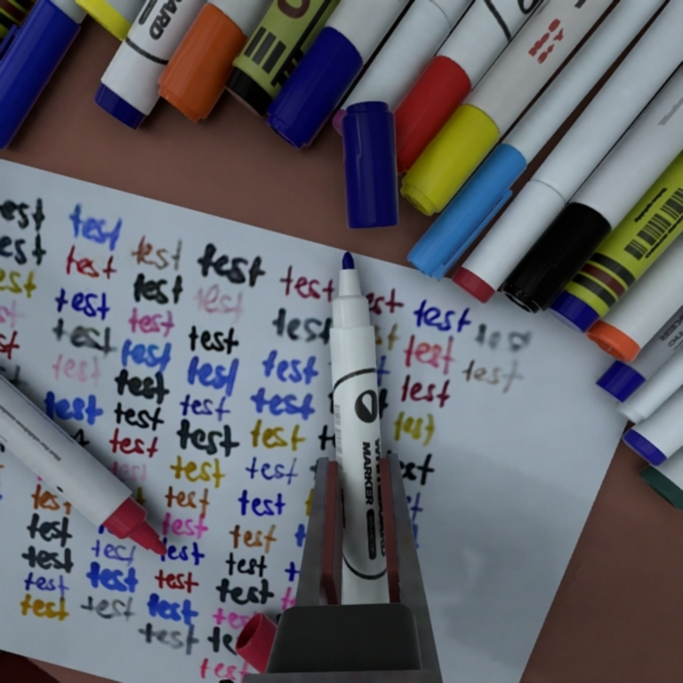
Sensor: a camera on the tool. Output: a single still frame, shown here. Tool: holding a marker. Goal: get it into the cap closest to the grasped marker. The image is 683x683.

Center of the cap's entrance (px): (373, 226)
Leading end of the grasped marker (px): (347, 251)
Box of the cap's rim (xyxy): [352, 225, 394, 228]
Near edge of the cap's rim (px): (373, 227)
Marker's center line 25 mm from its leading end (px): (351, 321)
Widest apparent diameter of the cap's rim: 42 px
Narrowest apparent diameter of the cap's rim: 1 px
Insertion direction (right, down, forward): [-0.07, -0.96, -0.27]
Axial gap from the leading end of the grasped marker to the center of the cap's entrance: 8 mm
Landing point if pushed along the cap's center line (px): (345, 227)
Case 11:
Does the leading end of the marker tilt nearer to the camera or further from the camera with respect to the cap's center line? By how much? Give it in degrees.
14° further
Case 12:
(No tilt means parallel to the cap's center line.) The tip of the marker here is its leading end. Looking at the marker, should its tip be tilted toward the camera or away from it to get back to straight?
toward
